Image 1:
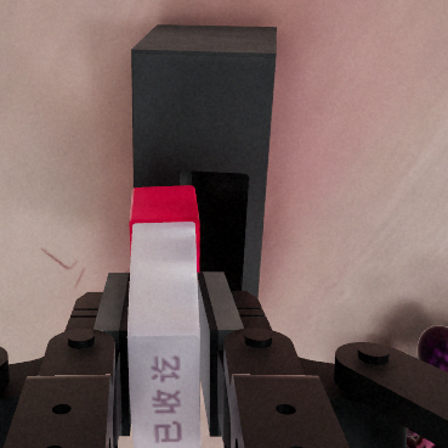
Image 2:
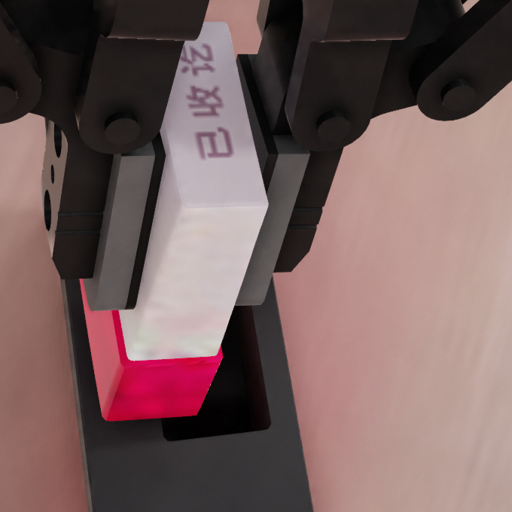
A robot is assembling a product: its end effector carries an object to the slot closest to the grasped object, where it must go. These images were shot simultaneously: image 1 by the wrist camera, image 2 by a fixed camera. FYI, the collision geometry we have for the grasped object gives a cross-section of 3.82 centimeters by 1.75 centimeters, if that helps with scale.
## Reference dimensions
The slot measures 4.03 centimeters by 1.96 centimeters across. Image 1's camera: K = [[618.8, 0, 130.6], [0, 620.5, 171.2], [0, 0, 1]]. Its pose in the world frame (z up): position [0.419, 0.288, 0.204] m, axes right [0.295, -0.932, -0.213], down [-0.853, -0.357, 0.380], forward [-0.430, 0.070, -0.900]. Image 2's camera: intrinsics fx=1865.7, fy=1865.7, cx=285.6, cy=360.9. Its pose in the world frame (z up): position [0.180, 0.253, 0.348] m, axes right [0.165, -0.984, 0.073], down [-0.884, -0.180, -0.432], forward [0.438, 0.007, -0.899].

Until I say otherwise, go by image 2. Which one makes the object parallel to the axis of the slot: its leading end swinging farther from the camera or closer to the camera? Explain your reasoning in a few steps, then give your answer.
Leading end at [134, 323]
50 mm back along its center line: [188, 169]
If it were straight, that would be at [134, 177]
The difference has a component of 13.0 px farther from the camera
At about 5.55 px/mm, that's 13.0 / 5.55 = 2.3 mm
Its back end leans asin(2.3 / 50) = 3° that way, so its leading end points closer to the camera
Final answer: Farther
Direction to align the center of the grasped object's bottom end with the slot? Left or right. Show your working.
Leading end at [134, 323], slot at [202, 335]
Gap along the axis ≈ 8.8 mm
Pushed straight in, it lands at [134, 345]
Its miss has a component of 68.0 px left
Scale that way ≈ 5.48 px/mm
Offset = 68.0 / 5.48 = 12.4 mm
Final answer: Right
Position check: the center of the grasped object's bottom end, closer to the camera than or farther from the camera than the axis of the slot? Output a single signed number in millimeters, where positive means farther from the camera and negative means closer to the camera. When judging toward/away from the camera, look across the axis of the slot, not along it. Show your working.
Image 2: leading end at [134, 323], slot at [202, 335]
Image 1: leading end at [164, 246], slot at [211, 234]
Let g be the gap along the axis, d the offset away from image 2's camera, and s the offset to the right in image 2
s ≈ -12.4 mm
In image 2 it looks 1.2 mm out along the axis: 0.45 g + 0.89 d + 0.04 s = 1.2
In image 1 it looks 6.2 mm out along the axis: 0.48 g - 0.88 d + 0.02 s = 6.2
Solving: g = 8.8 mm, d = -2.5 mm
Final answer: -2.5
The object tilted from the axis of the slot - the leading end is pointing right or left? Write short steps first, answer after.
Leading end at [134, 323]
50 mm back along its center line: [188, 169]
If it were straight, that would be at [134, 177]
The difference has a component of 53.8 px right
At about 6.48 px/mm, that's 53.8 / 6.48 = 8.3 mm
Its back end leans asin(8.3 / 50) = 10° that way, so its leading end points left
Final answer: Left
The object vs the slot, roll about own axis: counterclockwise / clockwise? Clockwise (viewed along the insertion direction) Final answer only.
Counterclockwise
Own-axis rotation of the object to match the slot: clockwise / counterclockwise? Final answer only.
Clockwise
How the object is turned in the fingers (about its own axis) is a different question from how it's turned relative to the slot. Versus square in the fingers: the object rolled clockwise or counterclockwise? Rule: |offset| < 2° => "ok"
ok
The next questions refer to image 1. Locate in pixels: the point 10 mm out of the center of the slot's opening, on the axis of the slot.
[208, 250]
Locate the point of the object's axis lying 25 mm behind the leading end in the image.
[165, 294]
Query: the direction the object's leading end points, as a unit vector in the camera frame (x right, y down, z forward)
[0.04, -0.37, 0.93]
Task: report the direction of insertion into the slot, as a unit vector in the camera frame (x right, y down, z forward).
[0.21, -0.38, 0.90]
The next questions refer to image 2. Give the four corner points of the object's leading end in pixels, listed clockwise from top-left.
[71, 234], [165, 230], [199, 416], [101, 423]
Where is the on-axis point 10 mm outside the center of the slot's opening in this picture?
[204, 310]
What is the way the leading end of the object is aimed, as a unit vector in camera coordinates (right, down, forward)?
[-0.24, 0.46, 0.85]
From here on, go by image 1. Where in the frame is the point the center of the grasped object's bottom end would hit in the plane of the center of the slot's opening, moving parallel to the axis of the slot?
[169, 232]
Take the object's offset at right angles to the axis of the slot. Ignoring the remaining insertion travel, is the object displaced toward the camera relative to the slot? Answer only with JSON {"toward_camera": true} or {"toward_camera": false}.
{"toward_camera": false}
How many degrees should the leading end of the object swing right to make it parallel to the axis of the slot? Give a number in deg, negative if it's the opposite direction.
9
